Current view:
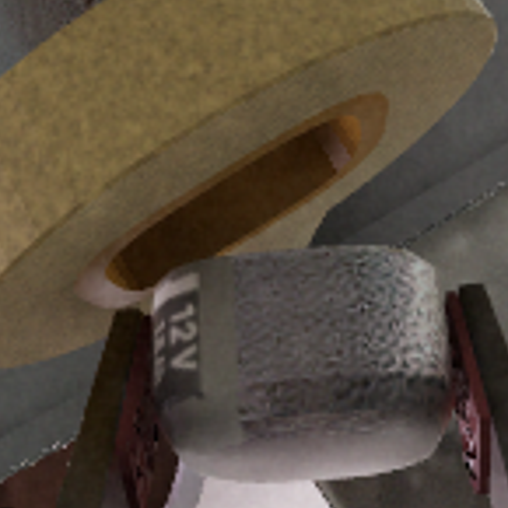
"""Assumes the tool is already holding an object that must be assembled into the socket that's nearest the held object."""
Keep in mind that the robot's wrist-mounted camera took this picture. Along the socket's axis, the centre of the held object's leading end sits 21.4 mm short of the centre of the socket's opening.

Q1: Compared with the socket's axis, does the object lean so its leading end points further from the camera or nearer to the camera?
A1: Further

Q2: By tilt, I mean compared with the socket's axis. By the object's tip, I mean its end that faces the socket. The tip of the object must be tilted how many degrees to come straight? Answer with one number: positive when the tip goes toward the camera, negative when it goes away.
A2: +19.4°

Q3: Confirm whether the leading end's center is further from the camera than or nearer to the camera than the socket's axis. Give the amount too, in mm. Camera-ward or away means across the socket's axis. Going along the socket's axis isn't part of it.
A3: Unclear from this view: probably between 2.0 mm nearer and 12.0 mm further. A closer look or another angle would help.

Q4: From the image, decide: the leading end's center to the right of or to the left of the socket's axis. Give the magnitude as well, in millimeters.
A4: Right, 0.3 mm

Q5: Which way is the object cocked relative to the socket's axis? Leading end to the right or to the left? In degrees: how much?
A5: Right, 26.2 degrees

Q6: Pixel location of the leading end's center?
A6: (298, 302)

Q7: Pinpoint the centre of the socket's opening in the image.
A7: (238, 209)

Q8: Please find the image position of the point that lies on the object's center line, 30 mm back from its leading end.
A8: (309, 455)

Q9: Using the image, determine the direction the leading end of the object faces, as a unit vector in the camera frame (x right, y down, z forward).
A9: [-0.07, -0.86, 0.50]

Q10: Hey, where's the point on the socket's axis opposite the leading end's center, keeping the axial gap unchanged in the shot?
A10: (297, 302)

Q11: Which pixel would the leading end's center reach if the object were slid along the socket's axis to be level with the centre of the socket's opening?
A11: (239, 208)
